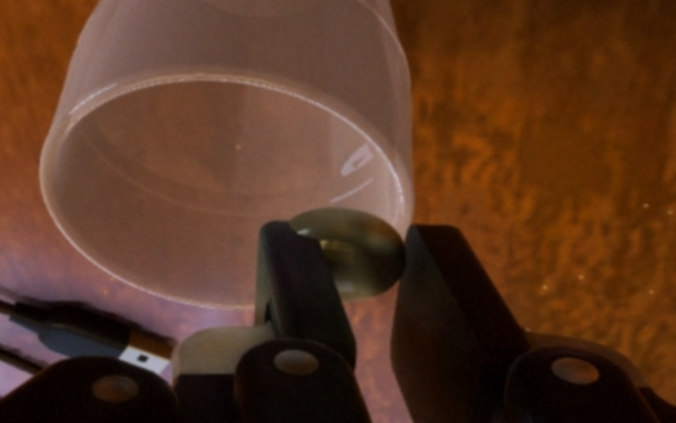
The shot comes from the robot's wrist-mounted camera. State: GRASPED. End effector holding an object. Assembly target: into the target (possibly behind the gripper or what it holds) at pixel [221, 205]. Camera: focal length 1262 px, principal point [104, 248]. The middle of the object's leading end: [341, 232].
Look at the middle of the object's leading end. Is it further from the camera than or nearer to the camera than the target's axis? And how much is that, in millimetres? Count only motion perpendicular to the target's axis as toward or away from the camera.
0.2 mm nearer
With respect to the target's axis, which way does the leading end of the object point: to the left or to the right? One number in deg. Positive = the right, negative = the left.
1.1
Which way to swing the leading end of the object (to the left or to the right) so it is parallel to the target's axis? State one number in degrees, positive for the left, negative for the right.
1.1
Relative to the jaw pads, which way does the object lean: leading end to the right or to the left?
right
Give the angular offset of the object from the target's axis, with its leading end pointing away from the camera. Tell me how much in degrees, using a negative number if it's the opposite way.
-7.3
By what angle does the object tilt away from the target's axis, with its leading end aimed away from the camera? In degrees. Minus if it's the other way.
-7.3
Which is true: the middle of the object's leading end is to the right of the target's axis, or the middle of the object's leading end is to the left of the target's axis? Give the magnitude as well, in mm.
16.3 mm right
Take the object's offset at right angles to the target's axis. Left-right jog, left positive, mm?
16.3 mm
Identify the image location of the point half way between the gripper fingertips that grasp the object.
[351, 287]
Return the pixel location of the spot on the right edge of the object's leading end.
[404, 240]
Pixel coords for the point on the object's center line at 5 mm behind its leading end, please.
[338, 265]
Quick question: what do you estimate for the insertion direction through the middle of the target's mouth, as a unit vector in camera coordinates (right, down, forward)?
[0.17, -0.79, 0.59]
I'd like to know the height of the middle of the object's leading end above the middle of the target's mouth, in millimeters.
2.6
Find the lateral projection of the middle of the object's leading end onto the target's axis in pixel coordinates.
[219, 220]
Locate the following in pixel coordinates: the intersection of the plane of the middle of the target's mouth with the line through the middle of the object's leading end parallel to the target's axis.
[342, 217]
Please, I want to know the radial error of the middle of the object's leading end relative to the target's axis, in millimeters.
16.3
